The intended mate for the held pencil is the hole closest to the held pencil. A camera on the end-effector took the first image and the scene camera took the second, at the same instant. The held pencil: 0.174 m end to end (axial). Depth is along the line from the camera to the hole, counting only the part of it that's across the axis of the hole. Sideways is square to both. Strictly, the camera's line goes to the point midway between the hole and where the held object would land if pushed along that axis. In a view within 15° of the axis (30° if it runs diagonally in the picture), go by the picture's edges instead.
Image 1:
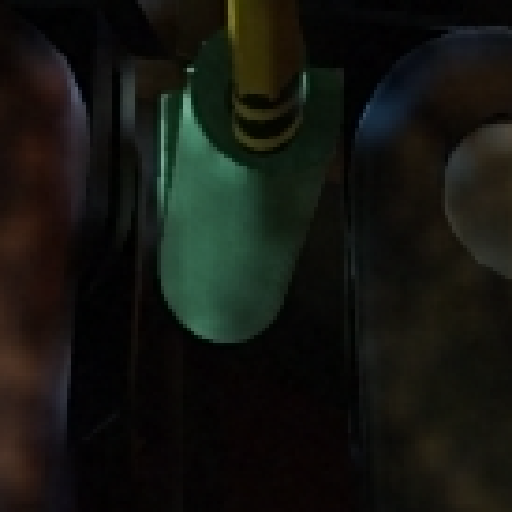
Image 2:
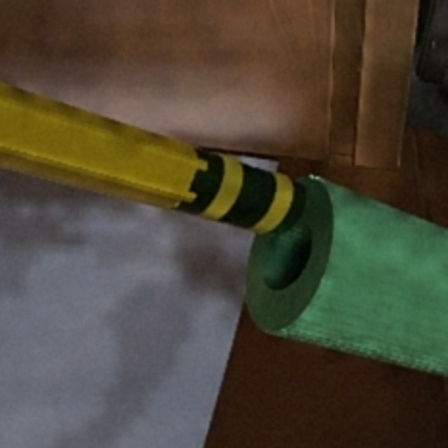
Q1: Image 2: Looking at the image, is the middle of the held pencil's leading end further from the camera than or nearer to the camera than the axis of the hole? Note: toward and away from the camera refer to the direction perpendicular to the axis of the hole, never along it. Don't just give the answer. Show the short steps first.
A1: Image 2: leading end at [292, 209], hole at [285, 255]
Image 1: leading end at [271, 130], hole at [266, 92]
Let g be the gap along the axis, d the offset away from image 2's camera, and s the offset downward in image 2
s ≈ -5.1 mm
In image 2 it looks 0.8 mm out along the axis: 0.87 g + 0.5 d + 0.02 s = 0.8
In image 1 it looks 1.6 mm across the axis (right is positive): 0.79 d - 0.61 s = 1.6
Solving: g = 2.1 mm, d = -1.9 mm
Answer: nearer
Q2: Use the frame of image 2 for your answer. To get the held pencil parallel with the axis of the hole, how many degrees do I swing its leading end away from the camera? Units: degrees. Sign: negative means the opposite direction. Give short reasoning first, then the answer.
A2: If it were straight, the held pencil would be seen about 61° from end-on
It's seen about 53° from end-on
Its tail end leans 61 - 53 = 8° nearer to the camera, so its leading end points further from the camera
Answer: -8
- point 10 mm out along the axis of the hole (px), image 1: [277, 49]
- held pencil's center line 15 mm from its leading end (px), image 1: [269, 62]
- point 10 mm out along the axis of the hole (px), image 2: [211, 231]
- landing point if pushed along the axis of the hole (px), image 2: [307, 215]
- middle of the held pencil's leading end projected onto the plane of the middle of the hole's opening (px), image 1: [269, 138]
